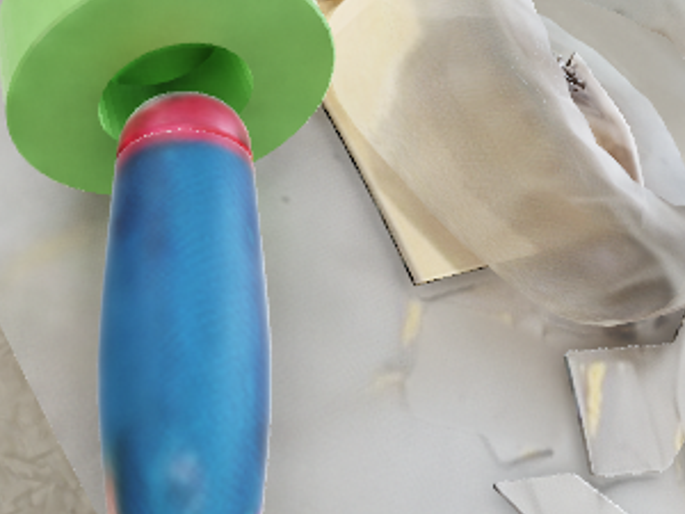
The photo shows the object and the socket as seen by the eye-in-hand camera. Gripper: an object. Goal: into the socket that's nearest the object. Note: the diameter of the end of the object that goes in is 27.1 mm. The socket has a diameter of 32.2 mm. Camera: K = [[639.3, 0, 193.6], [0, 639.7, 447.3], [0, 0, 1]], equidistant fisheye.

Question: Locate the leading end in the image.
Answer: [184, 120]
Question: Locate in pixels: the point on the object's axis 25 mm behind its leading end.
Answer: [184, 227]
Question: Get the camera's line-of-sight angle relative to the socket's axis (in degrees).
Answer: 49
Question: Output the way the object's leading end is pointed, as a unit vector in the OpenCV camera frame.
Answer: [-0.01, -0.99, 0.15]
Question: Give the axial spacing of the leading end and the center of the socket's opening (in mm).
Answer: 6.1
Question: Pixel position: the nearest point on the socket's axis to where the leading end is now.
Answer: [184, 121]
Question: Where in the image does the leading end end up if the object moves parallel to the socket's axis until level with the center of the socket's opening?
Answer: [177, 99]
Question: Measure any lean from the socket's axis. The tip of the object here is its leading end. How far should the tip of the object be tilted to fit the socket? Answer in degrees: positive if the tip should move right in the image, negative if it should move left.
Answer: -14°
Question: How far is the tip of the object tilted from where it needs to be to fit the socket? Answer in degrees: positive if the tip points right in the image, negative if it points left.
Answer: +14°
